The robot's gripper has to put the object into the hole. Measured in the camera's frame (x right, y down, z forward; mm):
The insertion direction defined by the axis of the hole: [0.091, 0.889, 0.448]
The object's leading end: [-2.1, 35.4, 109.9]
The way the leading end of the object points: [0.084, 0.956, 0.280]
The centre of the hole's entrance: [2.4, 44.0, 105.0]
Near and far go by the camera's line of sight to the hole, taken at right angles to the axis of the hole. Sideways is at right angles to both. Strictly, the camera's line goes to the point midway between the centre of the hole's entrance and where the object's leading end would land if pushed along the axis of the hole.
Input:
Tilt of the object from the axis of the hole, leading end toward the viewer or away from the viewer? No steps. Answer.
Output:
Toward
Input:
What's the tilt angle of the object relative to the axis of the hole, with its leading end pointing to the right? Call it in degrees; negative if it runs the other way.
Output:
-1
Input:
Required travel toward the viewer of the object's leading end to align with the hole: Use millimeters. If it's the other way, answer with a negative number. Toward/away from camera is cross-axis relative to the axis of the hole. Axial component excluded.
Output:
8.6
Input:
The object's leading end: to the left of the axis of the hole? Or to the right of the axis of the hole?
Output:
Left
